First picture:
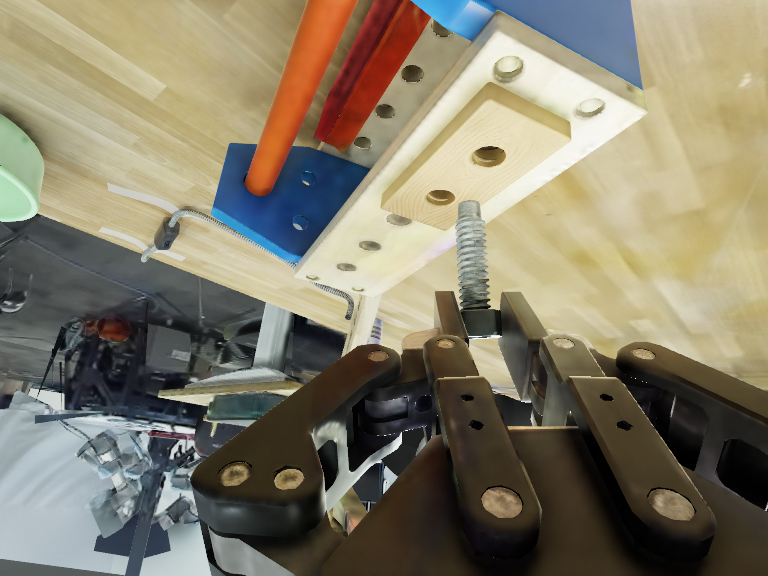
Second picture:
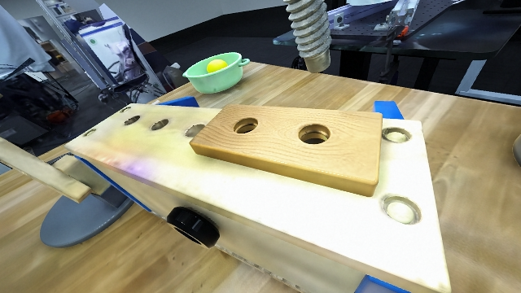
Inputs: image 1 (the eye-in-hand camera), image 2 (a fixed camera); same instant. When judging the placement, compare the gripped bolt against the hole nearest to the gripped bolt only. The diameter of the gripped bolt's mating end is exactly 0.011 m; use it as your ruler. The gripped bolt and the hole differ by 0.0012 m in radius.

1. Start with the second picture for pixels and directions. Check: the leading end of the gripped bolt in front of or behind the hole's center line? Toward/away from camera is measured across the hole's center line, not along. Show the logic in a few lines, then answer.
The second picture: leading end at (319, 67), hole at (313, 133)
The first picture: leading end at (468, 203), hole at (488, 157)
Let g be the gap along the axis, d the offset away from the second picture's camera, and s the offset to the right in the second picture
s ≈ 2.6 mm
In the second picture it looks 25.0 mm out along the axis: 0.77 g + 0.64 d - 0.01 s = 25.0
In the first picture it looks -7.2 mm across the axis (right is positive): -0.92 d + 0.38 s = -7.2
Solving: g = 25.1 mm, d = 8.9 mm
Answer: Behind
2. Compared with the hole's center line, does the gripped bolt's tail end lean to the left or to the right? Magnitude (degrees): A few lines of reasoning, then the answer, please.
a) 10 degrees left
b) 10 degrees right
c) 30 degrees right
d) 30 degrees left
Leading end at (319, 67)
20 mm back along its center line: (306, 8)
If it were straight, that would be at (318, 1)
The difference has a component of 12.5 px to the left
At about 3.52 px/mm, that's 12.5 / 3.52 = 3.6 mm
Its tail end leans asin(3.6 / 20) = 10° that way, so its leading end points to the right
Answer: a
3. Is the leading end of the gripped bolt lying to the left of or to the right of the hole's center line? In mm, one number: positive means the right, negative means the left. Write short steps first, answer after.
Leading end at (319, 67), hole at (313, 133)
Gap along the axis ≈ 25.3 mm
Pushed straight in, it lands at (319, 120)
Its miss has a component of 6.0 px to the right
Scale that way ≈ 2.29 px/mm
Offset = 6.0 / 2.29 = 2.6 mm
Answer: 2.6
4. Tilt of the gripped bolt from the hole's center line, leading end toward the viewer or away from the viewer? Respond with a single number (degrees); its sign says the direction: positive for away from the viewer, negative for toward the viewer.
9
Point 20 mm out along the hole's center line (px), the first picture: (488, 199)
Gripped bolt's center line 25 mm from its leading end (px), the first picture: (472, 267)
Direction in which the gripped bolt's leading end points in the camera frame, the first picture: [-0.03, -0.98, 0.17]
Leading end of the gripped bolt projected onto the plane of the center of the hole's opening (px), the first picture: (470, 148)
